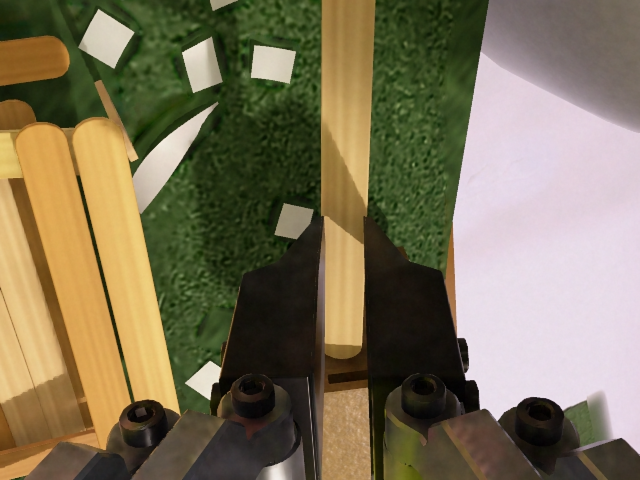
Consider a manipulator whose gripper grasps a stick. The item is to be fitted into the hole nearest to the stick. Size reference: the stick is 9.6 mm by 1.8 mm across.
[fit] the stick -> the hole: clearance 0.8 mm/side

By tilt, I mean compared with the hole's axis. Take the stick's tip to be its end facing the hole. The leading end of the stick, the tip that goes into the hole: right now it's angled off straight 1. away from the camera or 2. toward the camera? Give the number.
1
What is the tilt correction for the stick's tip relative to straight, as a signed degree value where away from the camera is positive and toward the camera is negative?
-2°
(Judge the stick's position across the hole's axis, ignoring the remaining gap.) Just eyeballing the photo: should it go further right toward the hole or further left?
It should go further right.
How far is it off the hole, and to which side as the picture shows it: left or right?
2 mm to the left
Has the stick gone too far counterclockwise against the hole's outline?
No
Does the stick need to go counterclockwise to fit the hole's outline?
Yes
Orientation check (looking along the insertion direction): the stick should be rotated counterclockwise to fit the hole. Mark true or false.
True
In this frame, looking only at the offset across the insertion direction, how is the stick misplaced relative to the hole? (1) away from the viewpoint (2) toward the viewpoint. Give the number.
1
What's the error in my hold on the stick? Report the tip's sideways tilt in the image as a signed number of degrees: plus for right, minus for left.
-4°
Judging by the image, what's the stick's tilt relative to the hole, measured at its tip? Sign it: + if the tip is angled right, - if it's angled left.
-4°
